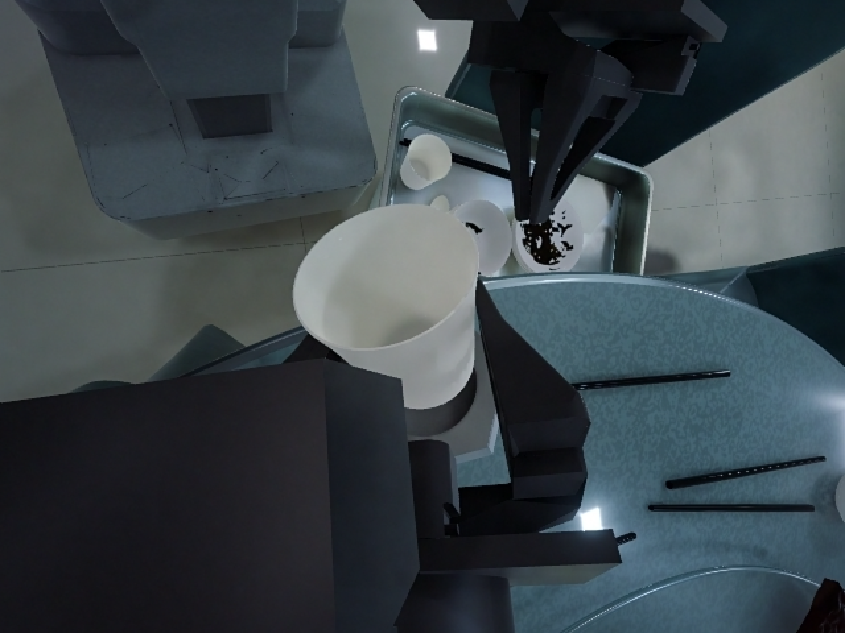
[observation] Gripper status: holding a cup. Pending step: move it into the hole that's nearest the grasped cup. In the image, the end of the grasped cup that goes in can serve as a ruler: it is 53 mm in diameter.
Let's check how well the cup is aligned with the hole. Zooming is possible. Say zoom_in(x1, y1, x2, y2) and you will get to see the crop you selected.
zoom_in(280, 180, 600, 500)
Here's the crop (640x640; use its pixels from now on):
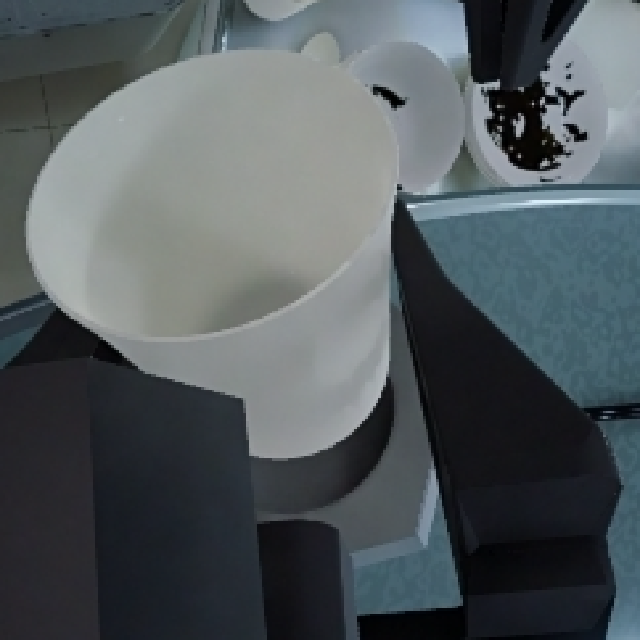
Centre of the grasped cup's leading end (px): (289, 367)
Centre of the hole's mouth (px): (289, 405)
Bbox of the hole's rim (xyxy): [189, 309, 394, 513]
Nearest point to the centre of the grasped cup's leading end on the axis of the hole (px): (266, 376)
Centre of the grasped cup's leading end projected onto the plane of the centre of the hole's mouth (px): (309, 397)

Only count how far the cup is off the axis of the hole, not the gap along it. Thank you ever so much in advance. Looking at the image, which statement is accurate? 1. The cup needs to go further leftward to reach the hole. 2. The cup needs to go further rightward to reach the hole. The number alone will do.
1

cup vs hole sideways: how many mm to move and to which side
5.8 mm, left

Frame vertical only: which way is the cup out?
Toward the top

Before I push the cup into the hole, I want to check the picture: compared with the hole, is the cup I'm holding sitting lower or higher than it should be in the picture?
higher

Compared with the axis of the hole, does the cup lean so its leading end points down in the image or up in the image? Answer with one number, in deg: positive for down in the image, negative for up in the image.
10

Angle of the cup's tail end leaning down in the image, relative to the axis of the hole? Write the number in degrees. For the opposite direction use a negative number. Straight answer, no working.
-10
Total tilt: 10 degrees
